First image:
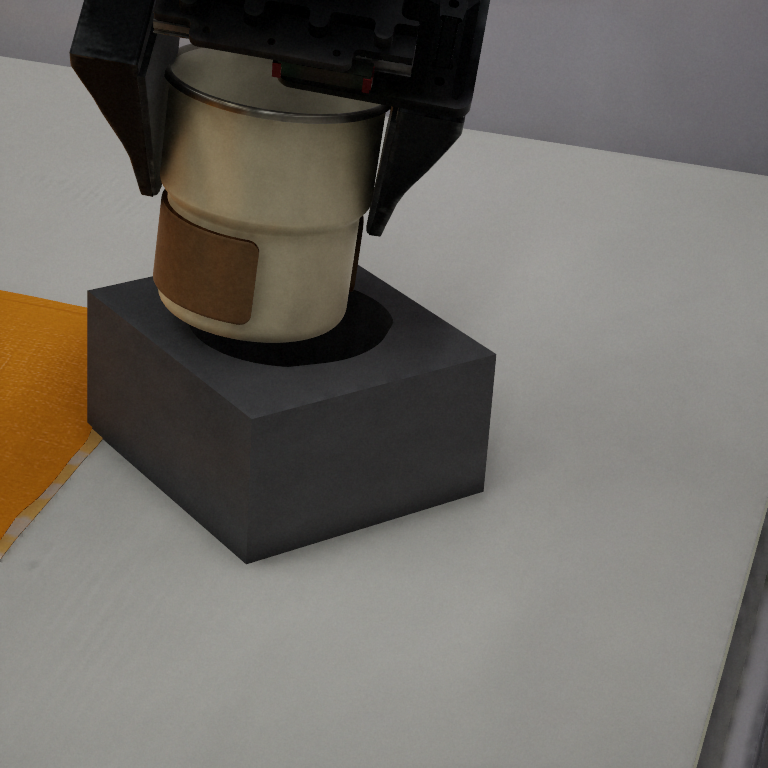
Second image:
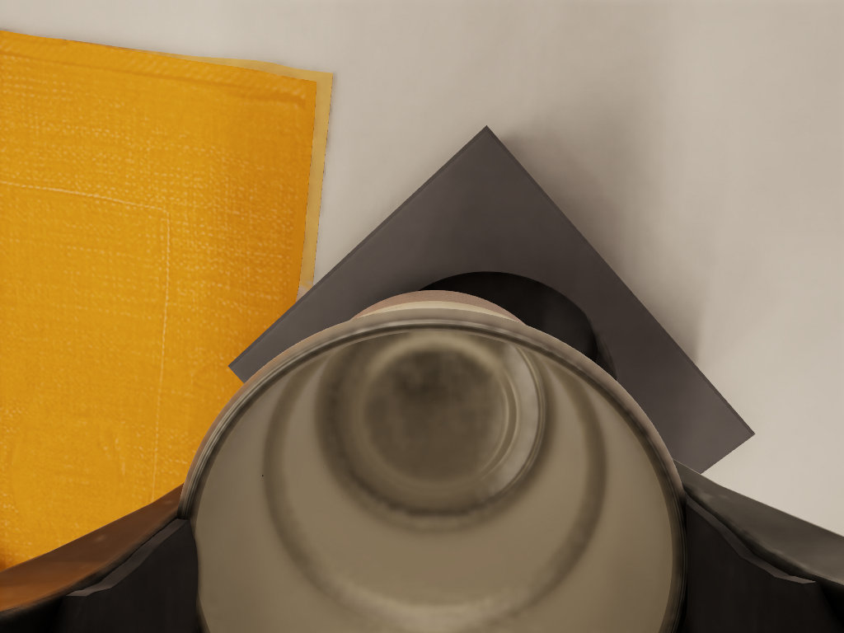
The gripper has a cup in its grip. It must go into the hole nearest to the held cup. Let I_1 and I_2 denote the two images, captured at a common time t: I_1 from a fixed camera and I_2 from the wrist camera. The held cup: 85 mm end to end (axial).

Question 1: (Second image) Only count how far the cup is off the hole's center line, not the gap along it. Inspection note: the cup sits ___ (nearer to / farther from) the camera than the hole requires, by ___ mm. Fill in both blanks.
Farther from, 5 mm

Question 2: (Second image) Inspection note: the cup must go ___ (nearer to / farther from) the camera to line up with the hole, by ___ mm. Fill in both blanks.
Nearer to, 5 mm

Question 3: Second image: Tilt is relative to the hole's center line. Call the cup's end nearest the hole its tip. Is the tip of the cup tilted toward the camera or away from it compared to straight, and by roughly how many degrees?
Away from the camera, 3°

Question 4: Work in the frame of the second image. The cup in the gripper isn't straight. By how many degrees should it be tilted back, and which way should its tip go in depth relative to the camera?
3°, tip toward the camera

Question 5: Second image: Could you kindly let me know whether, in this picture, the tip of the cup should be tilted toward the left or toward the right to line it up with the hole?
The tip should be tilted toward the right.

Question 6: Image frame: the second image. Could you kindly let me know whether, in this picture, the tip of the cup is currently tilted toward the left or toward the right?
The tip is tilted toward the left.

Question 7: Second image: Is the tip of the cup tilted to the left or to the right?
The tip is tilted to the left.

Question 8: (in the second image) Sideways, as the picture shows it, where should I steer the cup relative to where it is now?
Further right

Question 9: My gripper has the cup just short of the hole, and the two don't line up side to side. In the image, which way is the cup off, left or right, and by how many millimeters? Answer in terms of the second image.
Left, 14 mm
